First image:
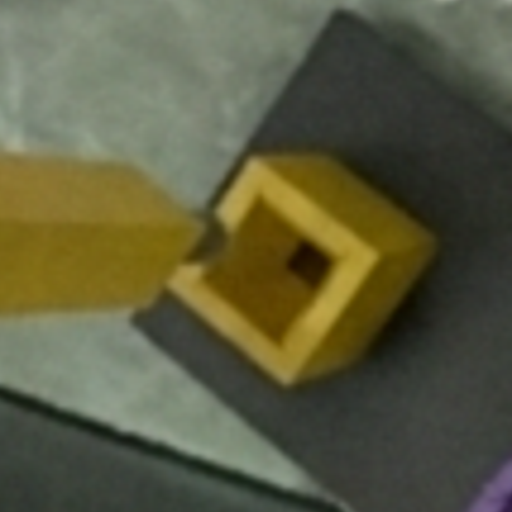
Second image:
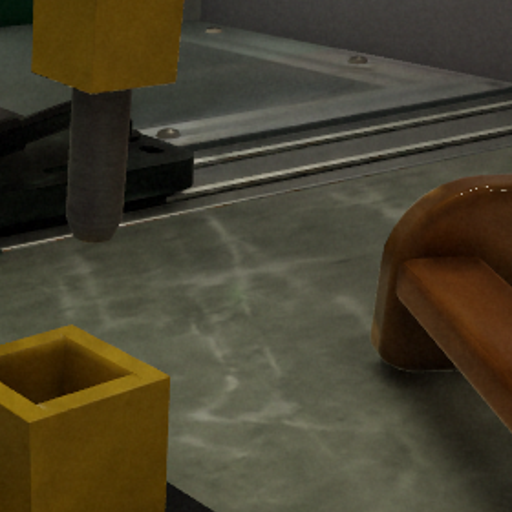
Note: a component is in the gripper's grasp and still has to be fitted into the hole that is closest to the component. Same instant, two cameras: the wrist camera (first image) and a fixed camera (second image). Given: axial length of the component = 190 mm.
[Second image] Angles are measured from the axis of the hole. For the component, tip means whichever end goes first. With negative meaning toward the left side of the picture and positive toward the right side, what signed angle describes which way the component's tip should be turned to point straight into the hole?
+3.4°

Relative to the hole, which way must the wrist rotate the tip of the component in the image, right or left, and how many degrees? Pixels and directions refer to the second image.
Right, 3.4 degrees

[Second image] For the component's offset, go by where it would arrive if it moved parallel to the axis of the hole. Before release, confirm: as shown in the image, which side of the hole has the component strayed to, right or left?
Right

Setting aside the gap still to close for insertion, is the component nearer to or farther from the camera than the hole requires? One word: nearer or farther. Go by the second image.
nearer

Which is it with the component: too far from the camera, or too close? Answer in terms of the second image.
Too close to the camera, 2.4 mm.
